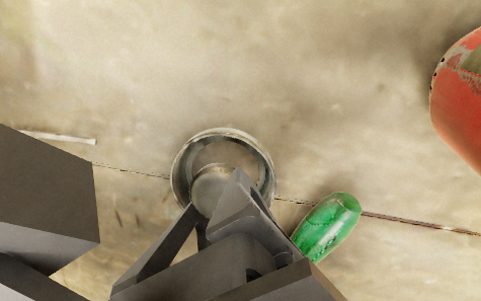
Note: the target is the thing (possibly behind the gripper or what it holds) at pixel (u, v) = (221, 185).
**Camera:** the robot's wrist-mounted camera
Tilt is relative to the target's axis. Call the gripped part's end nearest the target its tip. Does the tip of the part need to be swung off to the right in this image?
No.
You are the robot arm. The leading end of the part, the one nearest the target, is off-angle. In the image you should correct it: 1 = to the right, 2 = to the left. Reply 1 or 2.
2
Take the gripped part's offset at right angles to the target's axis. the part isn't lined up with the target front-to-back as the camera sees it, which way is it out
back, away from the camera
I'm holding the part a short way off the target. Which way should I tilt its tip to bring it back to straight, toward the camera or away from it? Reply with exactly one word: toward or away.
toward
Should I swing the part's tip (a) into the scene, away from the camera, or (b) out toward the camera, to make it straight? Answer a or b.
b
